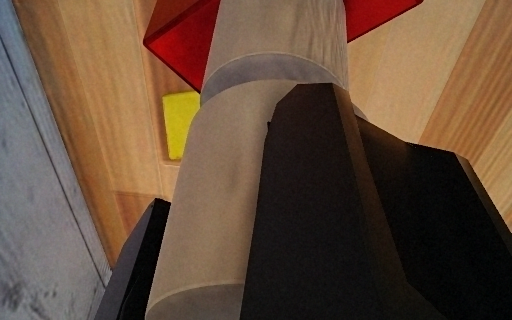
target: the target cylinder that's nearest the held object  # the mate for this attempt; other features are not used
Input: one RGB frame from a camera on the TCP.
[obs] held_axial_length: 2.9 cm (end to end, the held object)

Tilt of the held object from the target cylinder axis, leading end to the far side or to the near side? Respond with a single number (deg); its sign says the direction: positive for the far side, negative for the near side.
1.0
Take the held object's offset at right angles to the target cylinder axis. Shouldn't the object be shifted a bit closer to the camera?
No
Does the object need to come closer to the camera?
No.
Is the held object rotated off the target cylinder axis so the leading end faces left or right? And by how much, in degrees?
0.5° right
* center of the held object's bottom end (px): [281, 148]
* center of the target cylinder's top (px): [273, 113]
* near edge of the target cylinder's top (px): [277, 53]
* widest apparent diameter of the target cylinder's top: 151 px
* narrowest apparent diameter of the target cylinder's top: 106 px
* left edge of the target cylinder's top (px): [198, 108]
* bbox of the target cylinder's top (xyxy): [199, 53, 350, 160]
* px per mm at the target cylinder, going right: 5.3
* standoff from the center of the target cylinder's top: 0.0167 m
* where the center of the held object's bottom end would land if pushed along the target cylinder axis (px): [285, 74]
